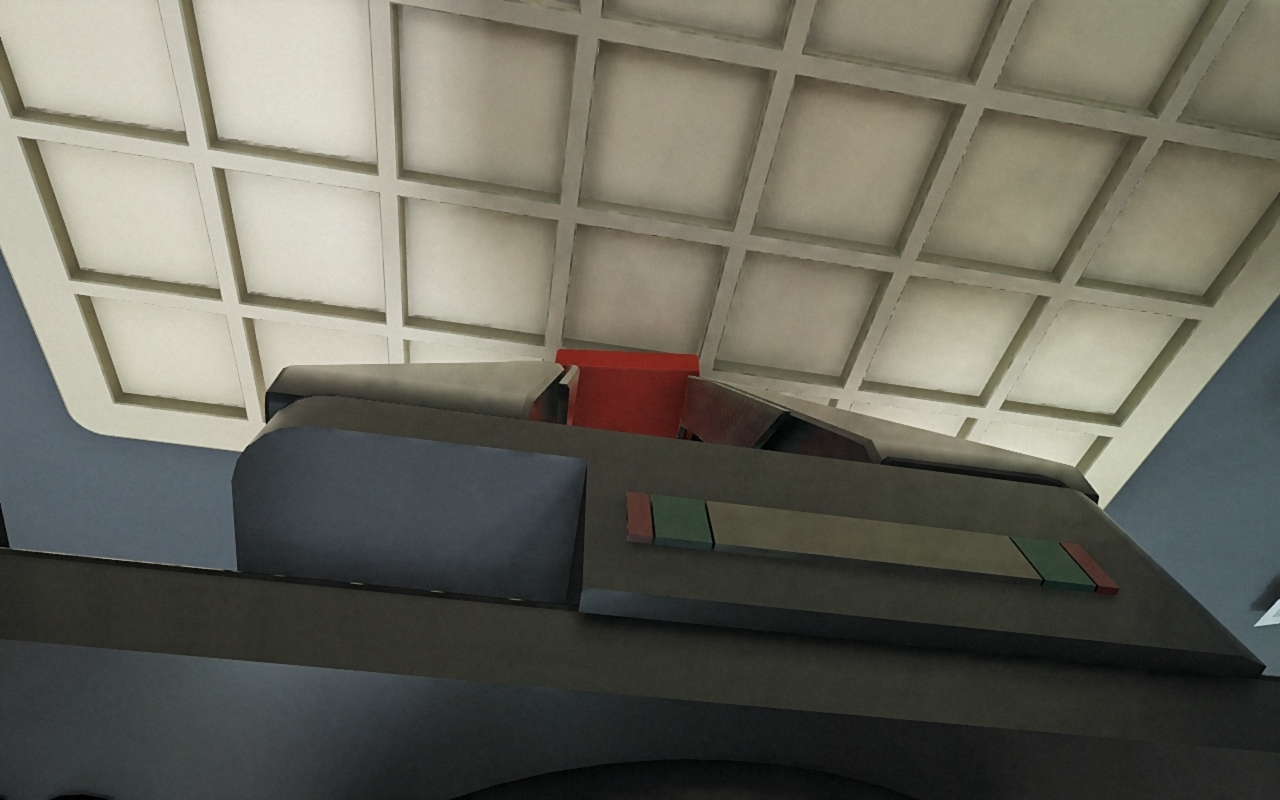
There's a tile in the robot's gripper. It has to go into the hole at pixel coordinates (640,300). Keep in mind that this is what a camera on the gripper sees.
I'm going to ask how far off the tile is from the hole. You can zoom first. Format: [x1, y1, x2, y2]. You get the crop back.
[370, 190, 800, 620]
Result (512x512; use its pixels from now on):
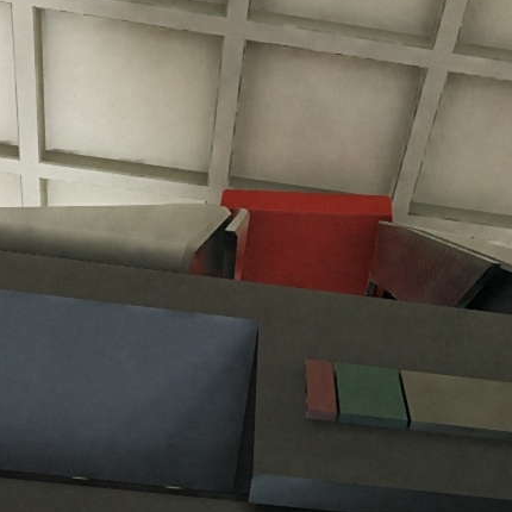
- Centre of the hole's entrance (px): x=322, y=131
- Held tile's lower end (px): x=304, y=254
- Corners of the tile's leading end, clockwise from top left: x=221, y=187, x=392, y=194, x=377, y=314, x=225, y=309
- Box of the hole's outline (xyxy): [227, 40, 427, 211]
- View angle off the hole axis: 33°
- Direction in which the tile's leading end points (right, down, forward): [0.01, -0.66, 0.75]
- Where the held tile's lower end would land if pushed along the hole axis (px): x=305, y=216
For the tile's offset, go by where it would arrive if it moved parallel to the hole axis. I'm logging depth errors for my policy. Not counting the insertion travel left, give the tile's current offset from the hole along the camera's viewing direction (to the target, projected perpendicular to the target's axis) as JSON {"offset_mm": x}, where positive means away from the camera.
{"offset_mm": 17}
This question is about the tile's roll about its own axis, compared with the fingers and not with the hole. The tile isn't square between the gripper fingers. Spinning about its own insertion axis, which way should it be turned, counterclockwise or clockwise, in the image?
clockwise
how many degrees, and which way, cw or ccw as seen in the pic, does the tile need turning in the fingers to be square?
7° cw
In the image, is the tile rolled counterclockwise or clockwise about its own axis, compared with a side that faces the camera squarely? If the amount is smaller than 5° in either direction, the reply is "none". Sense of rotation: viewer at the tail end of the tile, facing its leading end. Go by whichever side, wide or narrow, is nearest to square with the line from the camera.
none
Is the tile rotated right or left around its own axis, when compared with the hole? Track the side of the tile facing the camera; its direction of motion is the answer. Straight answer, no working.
Left
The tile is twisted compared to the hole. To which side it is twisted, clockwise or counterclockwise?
Counterclockwise
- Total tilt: 1°
